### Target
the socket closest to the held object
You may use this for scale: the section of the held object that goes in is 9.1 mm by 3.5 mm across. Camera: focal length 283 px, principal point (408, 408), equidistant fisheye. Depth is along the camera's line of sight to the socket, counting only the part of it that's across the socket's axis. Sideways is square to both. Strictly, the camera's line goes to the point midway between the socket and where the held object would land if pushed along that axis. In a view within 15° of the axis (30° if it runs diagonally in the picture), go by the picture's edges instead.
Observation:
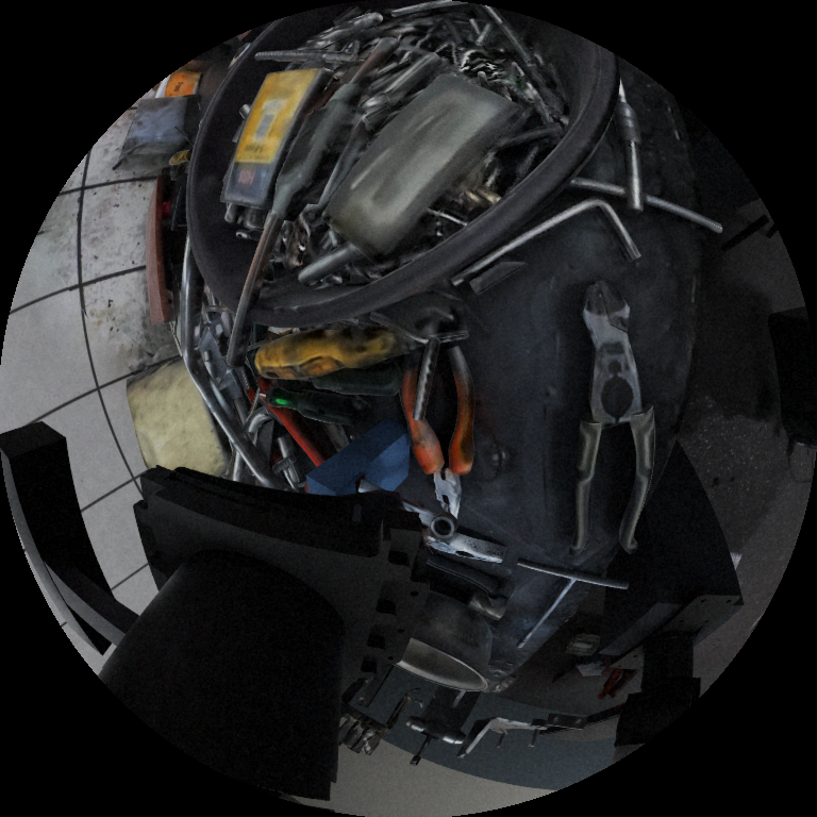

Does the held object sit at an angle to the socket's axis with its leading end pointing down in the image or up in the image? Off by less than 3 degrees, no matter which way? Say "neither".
neither

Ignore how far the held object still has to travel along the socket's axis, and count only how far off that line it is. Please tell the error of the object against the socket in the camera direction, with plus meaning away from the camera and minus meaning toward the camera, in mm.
-4.6 mm

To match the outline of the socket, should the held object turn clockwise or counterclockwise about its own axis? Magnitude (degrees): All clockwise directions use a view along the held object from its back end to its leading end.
Can't tell exactly from this view: somewhere between 15.0 degrees counterclockwise and 51.0 degrees counterclockwise. I'd look again from closer, or from another side.

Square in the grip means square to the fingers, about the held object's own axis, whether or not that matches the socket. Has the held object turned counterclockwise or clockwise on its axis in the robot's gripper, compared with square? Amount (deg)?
Can't tell exactly from this view: somewhere between 5.0 degrees clockwise and 31.0 degrees counterclockwise. A closer look or another angle would help.

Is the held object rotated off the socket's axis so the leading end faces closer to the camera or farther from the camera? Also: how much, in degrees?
5.1 degrees closer

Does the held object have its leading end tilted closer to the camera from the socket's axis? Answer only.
yes

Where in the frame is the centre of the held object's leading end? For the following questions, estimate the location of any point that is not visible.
(360, 484)

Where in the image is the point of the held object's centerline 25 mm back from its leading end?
(394, 502)

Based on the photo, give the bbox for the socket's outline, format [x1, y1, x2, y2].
[355, 474, 365, 498]

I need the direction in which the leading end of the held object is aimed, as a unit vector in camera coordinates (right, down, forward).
[-0.88, -0.33, 0.35]

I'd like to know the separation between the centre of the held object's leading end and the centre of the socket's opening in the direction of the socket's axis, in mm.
2.1

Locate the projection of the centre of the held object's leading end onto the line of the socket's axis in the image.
(363, 487)

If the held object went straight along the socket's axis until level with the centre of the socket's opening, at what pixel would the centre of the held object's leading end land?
(358, 483)

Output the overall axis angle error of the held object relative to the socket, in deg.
5.3
